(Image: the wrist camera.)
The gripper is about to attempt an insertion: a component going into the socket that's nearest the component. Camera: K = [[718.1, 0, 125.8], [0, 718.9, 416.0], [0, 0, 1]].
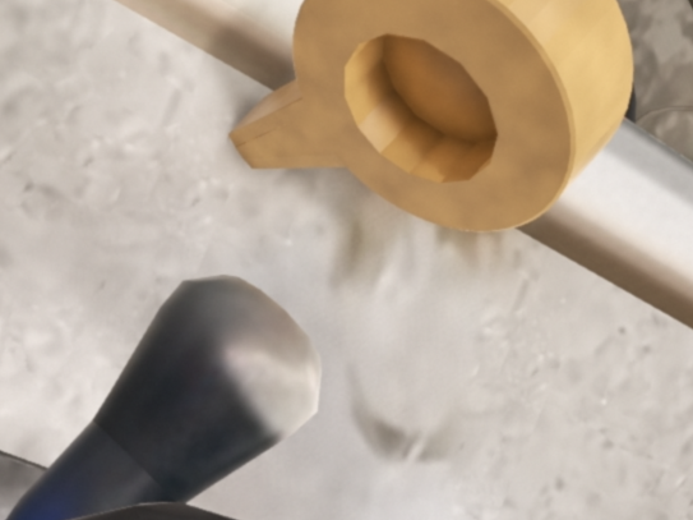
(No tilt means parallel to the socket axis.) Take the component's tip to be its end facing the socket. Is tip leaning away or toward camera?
toward
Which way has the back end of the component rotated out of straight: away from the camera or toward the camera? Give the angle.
Away from the camera, 2°
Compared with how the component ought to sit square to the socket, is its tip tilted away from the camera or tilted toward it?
Toward it
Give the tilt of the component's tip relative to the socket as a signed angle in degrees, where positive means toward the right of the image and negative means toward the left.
+2°
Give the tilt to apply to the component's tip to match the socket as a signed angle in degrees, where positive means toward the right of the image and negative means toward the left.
-2°
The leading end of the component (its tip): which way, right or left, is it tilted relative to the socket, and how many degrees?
Right, 2°
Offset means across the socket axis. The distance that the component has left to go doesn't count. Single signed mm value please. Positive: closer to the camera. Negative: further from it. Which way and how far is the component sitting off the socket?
6.5
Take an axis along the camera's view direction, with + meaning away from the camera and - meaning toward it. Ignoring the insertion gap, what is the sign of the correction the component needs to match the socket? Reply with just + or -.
+
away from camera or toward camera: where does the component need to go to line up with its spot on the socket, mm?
away from camera, 6.5 mm
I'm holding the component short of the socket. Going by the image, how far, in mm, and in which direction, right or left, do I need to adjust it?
8.0 mm, left
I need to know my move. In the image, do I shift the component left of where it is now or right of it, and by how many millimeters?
Left of it, 8.0 mm
